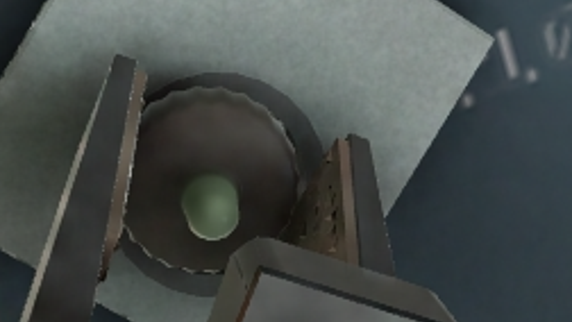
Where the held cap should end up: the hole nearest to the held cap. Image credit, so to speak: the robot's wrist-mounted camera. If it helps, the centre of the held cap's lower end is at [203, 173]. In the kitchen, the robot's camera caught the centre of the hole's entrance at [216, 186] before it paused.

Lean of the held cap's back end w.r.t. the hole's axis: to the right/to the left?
Left
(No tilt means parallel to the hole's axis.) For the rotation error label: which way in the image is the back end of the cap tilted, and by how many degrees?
Left, 5°
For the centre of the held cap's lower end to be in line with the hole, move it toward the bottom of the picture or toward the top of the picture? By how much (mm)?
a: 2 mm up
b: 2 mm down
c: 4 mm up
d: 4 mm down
d
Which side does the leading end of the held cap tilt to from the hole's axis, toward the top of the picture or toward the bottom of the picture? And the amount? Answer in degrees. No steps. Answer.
11 degrees up
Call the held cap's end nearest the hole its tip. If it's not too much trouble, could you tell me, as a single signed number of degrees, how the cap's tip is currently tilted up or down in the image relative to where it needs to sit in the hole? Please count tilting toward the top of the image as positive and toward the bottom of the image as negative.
+11°
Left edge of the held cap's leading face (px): [111, 172]
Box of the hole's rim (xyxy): [126, 95, 305, 275]
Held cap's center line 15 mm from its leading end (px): [209, 201]
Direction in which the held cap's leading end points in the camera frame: [-0.05, -0.34, 0.94]
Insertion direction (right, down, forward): [-0.14, -0.15, 0.98]
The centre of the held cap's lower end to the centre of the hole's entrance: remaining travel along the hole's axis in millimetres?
Hard to tell when looking along the axis: probably 0 to 9 mm. A look from the side would settle it.
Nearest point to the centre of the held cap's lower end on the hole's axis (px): [221, 190]
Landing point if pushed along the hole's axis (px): [199, 169]
